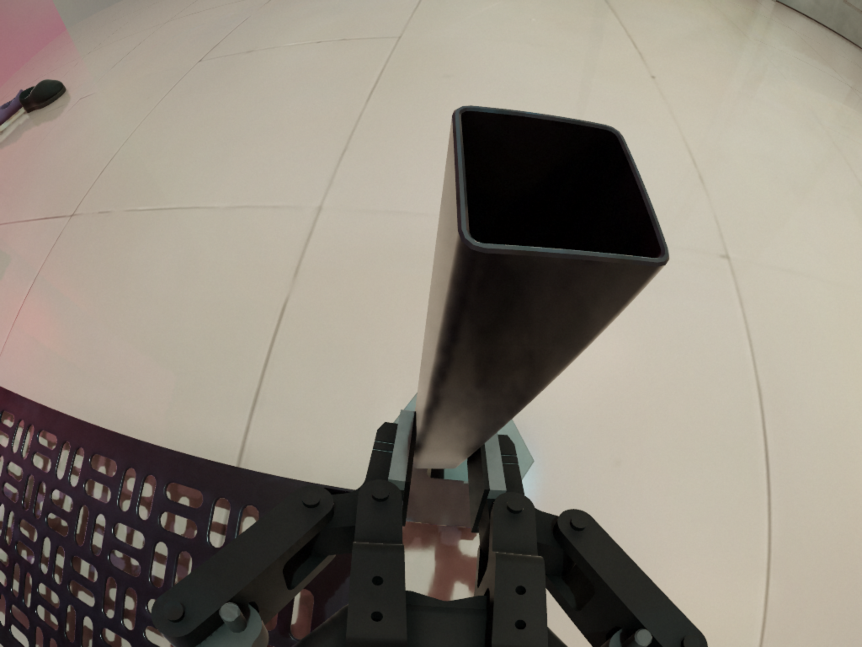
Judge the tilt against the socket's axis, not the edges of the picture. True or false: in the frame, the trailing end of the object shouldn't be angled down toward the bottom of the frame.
True
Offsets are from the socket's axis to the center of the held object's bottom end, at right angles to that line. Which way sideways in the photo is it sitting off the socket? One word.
left
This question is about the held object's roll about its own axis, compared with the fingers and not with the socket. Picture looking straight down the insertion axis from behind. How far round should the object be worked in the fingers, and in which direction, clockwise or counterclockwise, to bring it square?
6° clockwise
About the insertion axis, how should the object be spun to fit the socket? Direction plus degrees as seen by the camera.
CW 6°
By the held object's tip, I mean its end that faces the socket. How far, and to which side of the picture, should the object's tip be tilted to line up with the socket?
6° to the right
